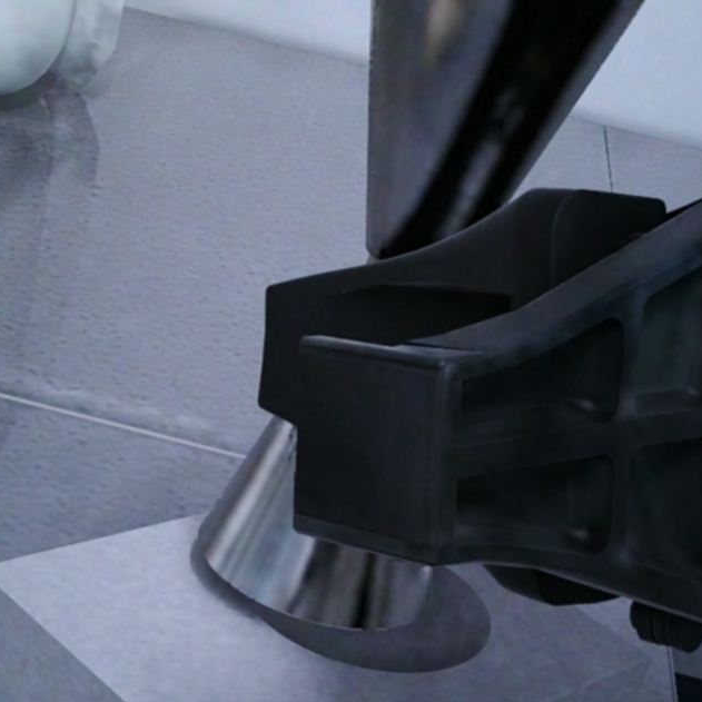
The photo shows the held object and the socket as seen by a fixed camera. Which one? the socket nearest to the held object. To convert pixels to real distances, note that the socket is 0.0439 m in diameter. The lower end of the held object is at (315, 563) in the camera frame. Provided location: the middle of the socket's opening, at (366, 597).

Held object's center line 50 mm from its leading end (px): (401, 294)
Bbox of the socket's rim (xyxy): [239, 532, 490, 672]
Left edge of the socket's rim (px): (241, 565)
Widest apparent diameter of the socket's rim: 257 px
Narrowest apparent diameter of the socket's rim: 128 px
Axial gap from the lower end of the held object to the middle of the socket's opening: 3.3 mm
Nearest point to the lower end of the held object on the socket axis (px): (370, 581)
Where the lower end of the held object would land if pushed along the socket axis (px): (311, 580)
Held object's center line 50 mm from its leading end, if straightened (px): (380, 293)
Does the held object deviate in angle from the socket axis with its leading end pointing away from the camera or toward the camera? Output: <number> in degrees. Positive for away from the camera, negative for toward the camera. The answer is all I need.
-3
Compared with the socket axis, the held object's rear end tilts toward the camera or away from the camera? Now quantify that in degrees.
Away, 3 degrees
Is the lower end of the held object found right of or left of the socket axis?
Left
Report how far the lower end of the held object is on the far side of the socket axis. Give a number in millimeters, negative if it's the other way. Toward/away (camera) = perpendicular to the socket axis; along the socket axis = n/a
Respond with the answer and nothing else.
1.2
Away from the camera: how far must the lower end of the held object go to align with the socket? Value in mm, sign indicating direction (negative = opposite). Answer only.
-1.2
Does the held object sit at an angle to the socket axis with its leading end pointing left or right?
Left
